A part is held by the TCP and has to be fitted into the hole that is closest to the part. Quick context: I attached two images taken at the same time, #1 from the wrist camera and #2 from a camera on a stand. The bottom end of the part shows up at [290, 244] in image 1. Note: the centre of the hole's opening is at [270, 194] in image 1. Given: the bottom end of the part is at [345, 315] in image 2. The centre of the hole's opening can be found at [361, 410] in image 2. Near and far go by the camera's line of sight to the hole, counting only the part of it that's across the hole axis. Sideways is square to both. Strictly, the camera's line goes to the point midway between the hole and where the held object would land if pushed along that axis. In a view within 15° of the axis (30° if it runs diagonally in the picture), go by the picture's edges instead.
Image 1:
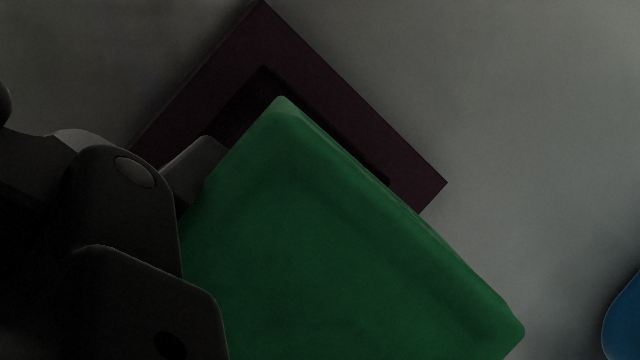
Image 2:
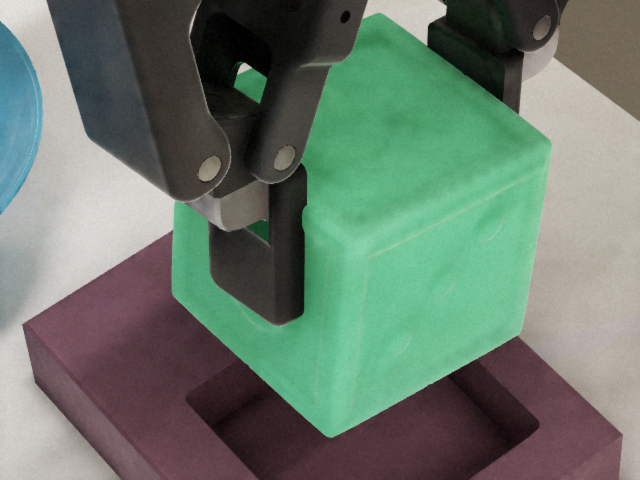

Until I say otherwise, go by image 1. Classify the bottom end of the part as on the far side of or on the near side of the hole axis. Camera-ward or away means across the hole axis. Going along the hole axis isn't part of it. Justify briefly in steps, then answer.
Image 1: leading end at [290, 244], hole at [270, 194]
Image 2: leading end at [345, 315], hole at [361, 410]
Let g be the gap along the axis, d the offset away from image 1's camera, and s the offset to the right in image 1
s ≈ -1.5 mm
In image 1 it looks 13.4 mm out along the axis: 0.33 g + 0.94 d + 0.01 s = 13.4
In image 2 it looks 20.2 mm out along the axis: 0.57 g - 0.21 d - 0.8 s = 20.2
Solving: g = 34.2 mm, d = 2.3 mm
Final answer: far side

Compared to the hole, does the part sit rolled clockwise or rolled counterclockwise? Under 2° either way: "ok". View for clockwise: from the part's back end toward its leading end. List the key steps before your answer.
Across its leading end, its midline runs from [207, 175] to [367, 308]
Matched to the hole, that would run from [208, 174] to [366, 309]
So it's rolled about 1° counterclockwise
Final answer: ok

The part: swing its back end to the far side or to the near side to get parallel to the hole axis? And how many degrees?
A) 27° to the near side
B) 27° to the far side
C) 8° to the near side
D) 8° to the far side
D

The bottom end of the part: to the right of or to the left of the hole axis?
left

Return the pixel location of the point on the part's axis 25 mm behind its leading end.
[290, 284]

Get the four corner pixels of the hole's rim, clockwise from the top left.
[263, 60], [393, 181], [276, 311], [132, 208]

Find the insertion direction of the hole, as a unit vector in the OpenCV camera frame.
[-0.24, -0.27, 0.93]

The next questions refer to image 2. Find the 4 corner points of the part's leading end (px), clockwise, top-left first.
[167, 295], [360, 200], [525, 335], [328, 444]

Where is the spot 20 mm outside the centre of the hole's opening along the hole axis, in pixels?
[359, 358]

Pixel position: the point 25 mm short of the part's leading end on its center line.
[352, 226]

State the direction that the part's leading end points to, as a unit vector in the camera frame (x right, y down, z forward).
[-0.05, 0.75, 0.66]

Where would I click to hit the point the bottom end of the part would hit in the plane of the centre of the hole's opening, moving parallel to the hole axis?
[350, 407]

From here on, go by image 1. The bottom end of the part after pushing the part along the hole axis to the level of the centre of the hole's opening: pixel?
[268, 202]
